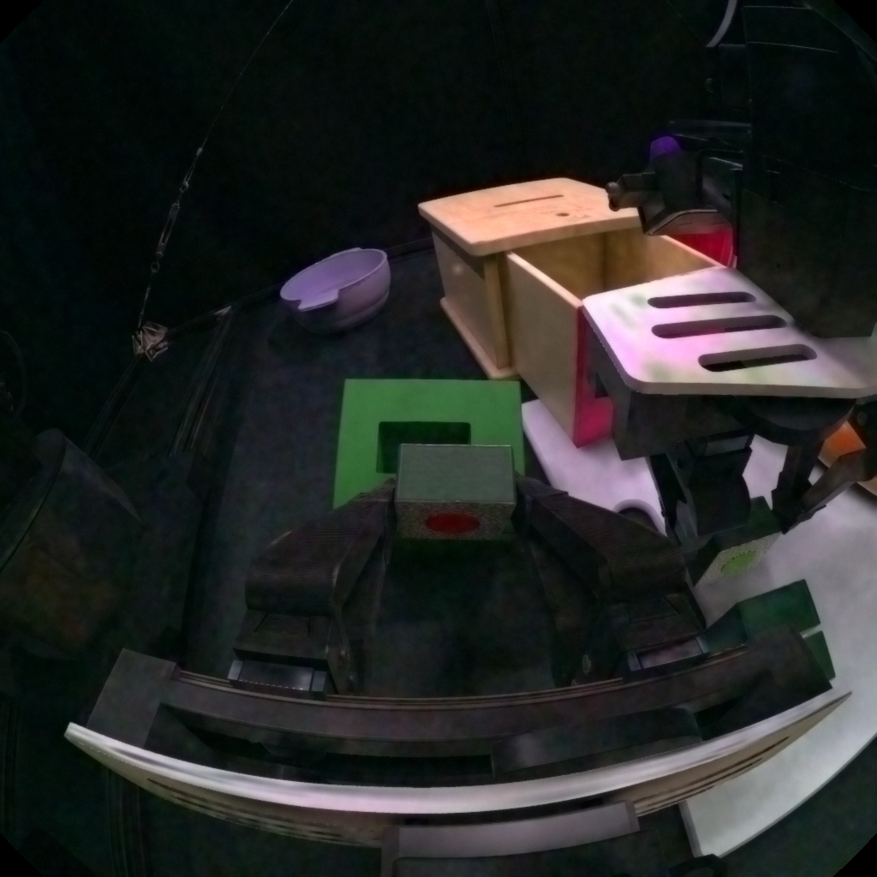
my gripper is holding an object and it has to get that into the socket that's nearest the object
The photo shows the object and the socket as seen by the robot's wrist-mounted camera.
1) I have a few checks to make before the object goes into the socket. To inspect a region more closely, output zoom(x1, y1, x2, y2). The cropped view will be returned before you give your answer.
zoom(340, 380, 640, 680)
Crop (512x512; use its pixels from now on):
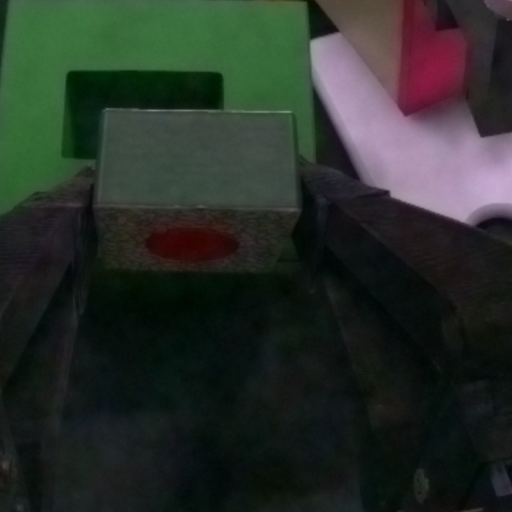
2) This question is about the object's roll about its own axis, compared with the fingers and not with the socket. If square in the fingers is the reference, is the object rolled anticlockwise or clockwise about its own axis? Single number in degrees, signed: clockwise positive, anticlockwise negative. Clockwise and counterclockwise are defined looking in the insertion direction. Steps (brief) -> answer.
Across its leading end, its midline runs from [106, 225] to [270, 228]
Square in the fingers, that would run from [106, 228] to [270, 225]
So it's rolled about 2° clockwise
Answer: 2
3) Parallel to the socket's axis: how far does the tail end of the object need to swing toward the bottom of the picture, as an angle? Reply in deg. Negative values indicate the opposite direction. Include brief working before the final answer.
Leading end at [188, 227]
30 mm back along its center line: [193, 172]
If it were straight, that would be at [192, 205]
The difference has a component of 33.8 px toward the top of the picture
At about 5.28 px/mm, that's 33.8 / 5.28 = 6.4 mm
Its tail end leans asin(6.4 / 30) = 12° that way, so its leading end points toward the bottom of the picture
Answer: 12
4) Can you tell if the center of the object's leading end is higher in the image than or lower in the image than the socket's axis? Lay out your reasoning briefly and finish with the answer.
Leading end at [188, 227], socket at [143, 115]
Gap along the axis ≈ 3.0 mm
Pushed straight in, it lands at [188, 229]
Its miss has a component of 114.2 px toward the bottom of the picture
Scale that way ≈ 4.16 px/mm
Offset = 114.2 / 4.16 = 27.5 mm
Answer: Lower
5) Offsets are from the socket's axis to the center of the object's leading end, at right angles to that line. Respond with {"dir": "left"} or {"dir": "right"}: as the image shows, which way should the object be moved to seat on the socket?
{"dir": "left"}
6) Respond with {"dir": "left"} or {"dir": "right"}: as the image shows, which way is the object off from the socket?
{"dir": "right"}
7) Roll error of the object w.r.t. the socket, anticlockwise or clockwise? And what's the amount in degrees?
0 deg
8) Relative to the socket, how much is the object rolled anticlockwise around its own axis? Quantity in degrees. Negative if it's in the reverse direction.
0
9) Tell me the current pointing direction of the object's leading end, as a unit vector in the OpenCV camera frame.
[-0.01, 0.51, 0.86]
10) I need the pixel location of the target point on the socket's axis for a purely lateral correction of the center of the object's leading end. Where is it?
[142, 111]
